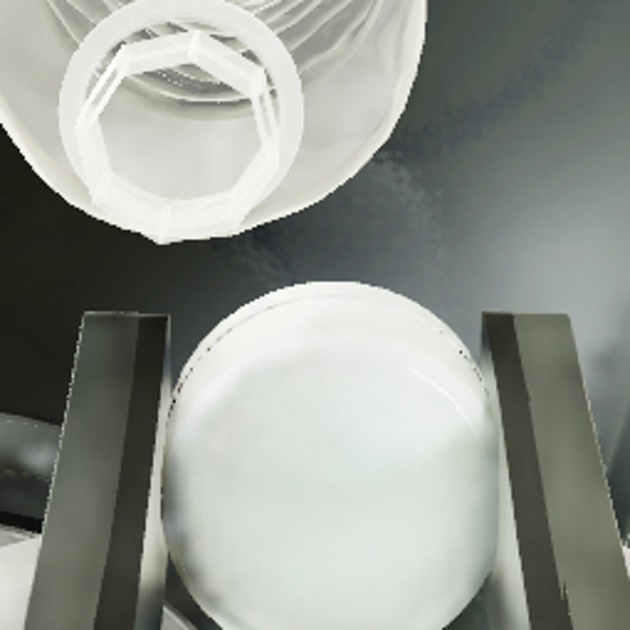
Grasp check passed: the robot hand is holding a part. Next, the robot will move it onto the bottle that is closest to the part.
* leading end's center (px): [329, 440]
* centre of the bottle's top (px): [177, 148]
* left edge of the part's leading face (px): [164, 425]
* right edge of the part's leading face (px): [496, 454]
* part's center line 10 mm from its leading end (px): [330, 494]
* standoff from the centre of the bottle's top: 41.8 mm
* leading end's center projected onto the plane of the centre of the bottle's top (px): [321, 231]
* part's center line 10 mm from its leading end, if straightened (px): [332, 511]
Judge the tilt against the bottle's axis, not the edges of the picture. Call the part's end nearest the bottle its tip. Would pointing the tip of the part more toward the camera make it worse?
No
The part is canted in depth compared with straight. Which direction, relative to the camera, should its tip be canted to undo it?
Toward the camera
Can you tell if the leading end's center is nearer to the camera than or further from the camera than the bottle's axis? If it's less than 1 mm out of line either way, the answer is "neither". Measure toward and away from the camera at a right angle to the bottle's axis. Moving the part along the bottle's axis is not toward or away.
further
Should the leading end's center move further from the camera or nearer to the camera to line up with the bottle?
nearer
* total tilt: 8°
